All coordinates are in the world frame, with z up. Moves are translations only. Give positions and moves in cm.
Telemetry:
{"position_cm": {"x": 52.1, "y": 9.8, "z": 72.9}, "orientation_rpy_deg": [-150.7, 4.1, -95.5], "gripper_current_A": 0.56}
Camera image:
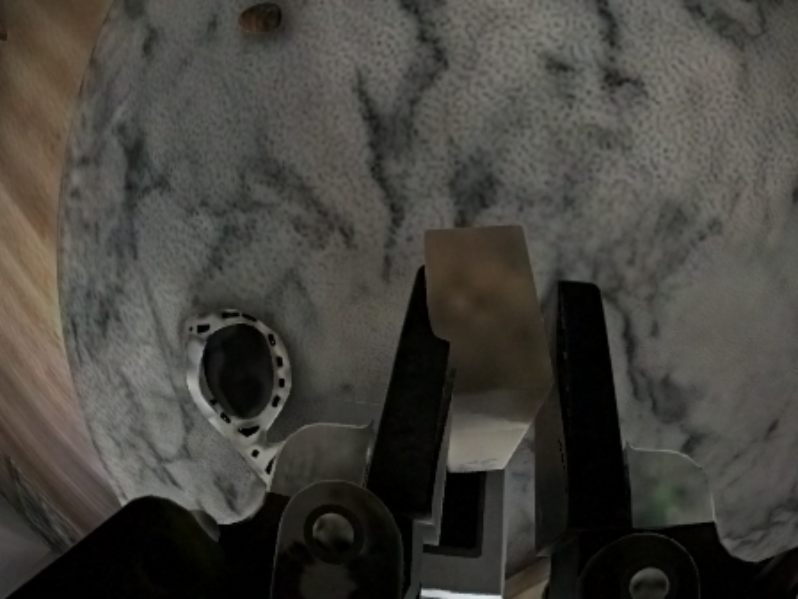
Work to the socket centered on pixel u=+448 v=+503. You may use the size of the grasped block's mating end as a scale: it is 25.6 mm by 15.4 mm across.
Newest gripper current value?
0.56 A
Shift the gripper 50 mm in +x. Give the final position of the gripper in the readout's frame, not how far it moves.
{"x": 57.1, "y": 9.8, "z": 72.9}
